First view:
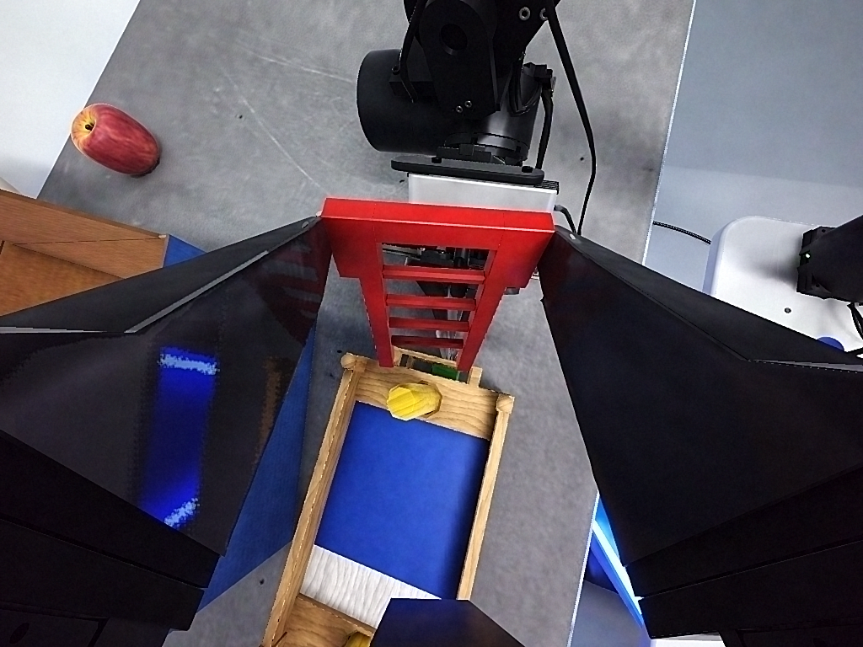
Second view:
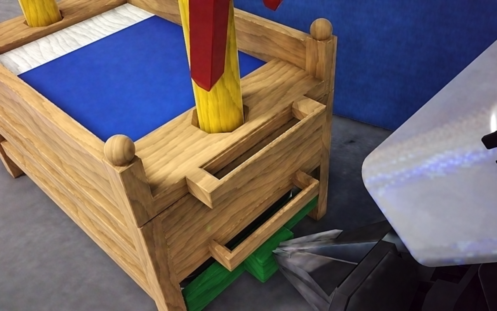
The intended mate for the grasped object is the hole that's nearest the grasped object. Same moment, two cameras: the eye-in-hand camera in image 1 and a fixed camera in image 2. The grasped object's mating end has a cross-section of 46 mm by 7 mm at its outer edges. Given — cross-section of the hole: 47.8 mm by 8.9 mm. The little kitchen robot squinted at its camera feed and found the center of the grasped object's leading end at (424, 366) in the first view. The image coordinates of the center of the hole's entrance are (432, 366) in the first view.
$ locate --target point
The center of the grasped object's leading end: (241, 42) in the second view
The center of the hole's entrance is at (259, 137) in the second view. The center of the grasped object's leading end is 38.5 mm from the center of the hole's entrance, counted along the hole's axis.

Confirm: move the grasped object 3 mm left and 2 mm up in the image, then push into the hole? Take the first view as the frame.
No. Swing the grasped object's rear end 13° left and 18° down in the image, pivoting on its leading end. Turn it 14° clockwise, as seen from its rear end. Then make that move, and guide it straight in.
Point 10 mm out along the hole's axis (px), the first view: (429, 365)
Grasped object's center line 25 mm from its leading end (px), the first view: (426, 345)
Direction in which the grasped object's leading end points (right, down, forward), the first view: [-0.05, 0.50, 0.87]
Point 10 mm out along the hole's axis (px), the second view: (258, 114)
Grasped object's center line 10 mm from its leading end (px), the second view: (244, 19)
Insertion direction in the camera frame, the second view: [0.07, 0.75, 0.66]
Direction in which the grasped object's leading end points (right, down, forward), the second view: [-0.10, 0.48, 0.87]
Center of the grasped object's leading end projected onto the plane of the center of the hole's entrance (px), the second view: (249, 139)
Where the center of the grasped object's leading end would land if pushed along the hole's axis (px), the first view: (436, 370)

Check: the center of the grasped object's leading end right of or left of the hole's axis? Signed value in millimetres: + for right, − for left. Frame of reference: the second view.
-4

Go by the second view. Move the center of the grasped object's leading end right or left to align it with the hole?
Right
